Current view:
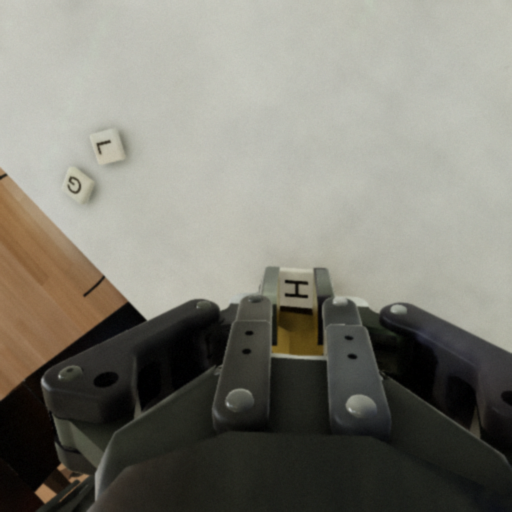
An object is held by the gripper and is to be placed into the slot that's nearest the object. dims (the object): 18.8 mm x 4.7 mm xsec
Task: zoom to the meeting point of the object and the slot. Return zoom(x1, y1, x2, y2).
zoom(250, 240, 350, 340)
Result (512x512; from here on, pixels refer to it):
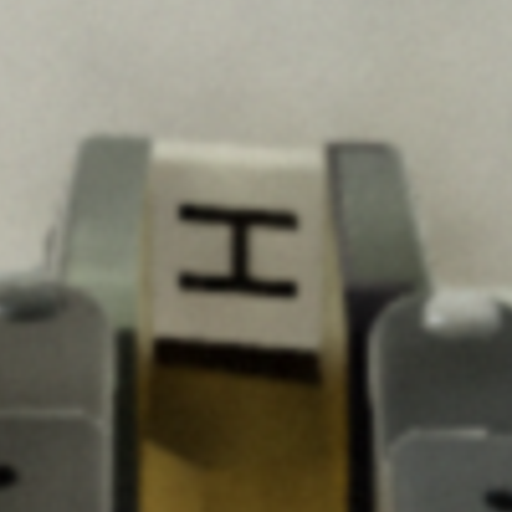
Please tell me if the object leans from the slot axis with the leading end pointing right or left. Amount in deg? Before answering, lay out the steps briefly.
Leading end at (243, 336)
10 mm back along its center line: (244, 240)
If it were straight, that would be at (246, 241)
The difference has a component of 2.3 px left
At about 10.74 px/mm, that's 2.3 / 10.74 = 0.2 mm
Its back end leans asin(0.2 / 10) = 1° that way, so its leading end points right
So: right, 1°
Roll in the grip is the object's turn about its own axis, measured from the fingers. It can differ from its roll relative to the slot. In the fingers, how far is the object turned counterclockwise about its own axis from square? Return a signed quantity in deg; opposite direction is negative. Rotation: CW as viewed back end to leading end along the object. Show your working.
Across its leading end, its midline runs from (147, 327) to (342, 344)
Square in the fingers, that would run from (145, 334) to (343, 338)
So it's rolled about 8° clockwise
So: -8
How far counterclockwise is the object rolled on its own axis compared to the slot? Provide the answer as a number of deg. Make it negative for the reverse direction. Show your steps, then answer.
Across its leading end, its midline runs from (147, 327) to (342, 344)
Matched to the slot, that would run from (148, 325) to (342, 347)
So it's rolled about 3° counterclockwise
So: 3
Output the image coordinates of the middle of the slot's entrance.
(250, 356)
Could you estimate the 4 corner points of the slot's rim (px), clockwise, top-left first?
(150, 324), (367, 353), (357, 389), (133, 358)
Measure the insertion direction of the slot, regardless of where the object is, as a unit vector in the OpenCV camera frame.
[0.01, 0.93, 0.36]
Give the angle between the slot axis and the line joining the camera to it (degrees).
61°
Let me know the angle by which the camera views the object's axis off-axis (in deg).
62°
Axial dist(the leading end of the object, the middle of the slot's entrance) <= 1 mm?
yes
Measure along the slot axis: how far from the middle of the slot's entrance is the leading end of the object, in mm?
0.5 mm
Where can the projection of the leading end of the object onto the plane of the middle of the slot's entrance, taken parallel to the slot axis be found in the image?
(243, 340)
